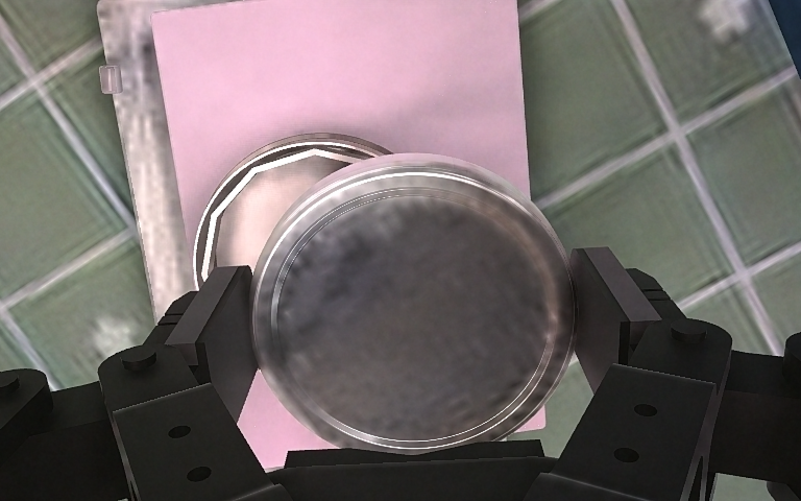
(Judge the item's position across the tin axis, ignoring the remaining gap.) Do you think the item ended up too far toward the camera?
Yes
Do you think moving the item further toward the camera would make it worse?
Yes
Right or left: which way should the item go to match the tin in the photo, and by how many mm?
Left, 21.7 mm
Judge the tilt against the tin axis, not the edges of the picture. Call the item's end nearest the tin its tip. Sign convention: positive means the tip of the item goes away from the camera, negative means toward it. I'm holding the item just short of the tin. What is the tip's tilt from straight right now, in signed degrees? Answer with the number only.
-5
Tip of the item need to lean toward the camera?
No
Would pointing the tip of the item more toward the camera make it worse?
Yes
